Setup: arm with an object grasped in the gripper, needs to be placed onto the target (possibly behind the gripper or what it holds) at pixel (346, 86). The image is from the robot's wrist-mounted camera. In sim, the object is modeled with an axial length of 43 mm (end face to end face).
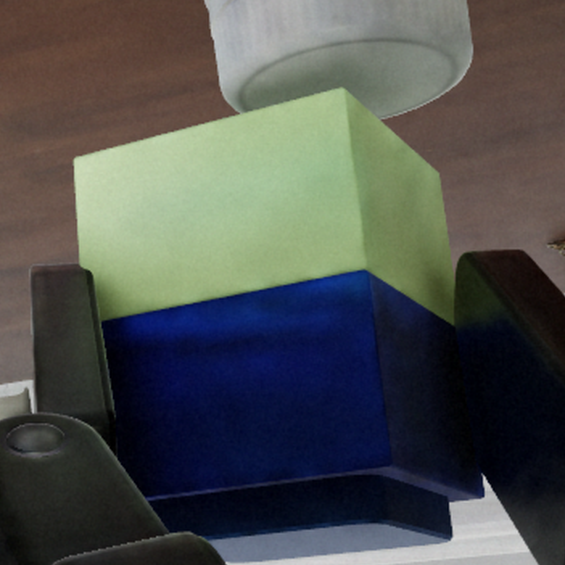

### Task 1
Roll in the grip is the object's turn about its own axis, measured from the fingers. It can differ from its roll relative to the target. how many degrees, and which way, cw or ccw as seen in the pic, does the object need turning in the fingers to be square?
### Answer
32° cw
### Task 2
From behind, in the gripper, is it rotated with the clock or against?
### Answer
against
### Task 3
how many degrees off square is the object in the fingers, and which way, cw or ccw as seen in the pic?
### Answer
32° ccw
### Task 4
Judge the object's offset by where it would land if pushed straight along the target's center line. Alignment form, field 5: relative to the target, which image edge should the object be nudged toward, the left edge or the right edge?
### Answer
Right edge
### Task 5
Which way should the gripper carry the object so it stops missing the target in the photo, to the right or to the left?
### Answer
It should carry it to the right.
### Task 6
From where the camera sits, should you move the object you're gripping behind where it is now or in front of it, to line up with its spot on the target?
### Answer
In front
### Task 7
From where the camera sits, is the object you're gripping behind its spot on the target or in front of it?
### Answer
Behind
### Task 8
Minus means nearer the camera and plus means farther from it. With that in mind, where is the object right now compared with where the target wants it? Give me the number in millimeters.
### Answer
+5.2 mm
